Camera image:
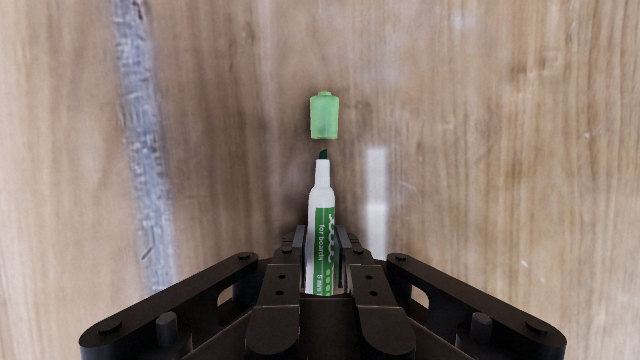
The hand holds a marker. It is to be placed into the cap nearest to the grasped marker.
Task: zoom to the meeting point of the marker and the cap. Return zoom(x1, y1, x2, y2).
zoom(280, 110, 380, 210)
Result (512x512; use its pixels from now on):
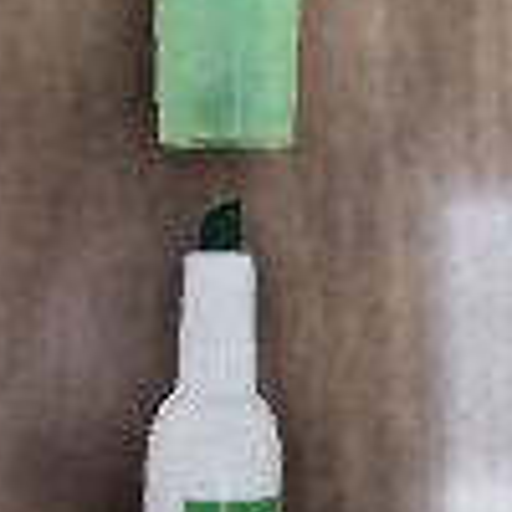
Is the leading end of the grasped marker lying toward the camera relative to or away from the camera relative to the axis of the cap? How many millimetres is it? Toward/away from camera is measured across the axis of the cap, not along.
Hard to tell from this view: probably between 18 mm toward and 12 mm away. I'd look again from closer, or from another side.
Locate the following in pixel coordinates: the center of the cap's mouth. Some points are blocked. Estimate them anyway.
(225,143)
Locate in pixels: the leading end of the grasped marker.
(227,198)
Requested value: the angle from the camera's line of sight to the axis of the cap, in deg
85°
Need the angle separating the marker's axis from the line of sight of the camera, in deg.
87°
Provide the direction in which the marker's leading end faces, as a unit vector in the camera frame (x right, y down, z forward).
[0.03, -1.00, -0.08]
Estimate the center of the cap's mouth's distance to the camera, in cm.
14.6 cm
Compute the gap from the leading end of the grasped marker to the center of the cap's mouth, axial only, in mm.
6 mm
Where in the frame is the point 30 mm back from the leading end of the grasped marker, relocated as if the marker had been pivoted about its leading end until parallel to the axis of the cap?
(223,446)
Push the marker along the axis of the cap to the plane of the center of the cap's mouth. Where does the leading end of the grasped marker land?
(228,144)
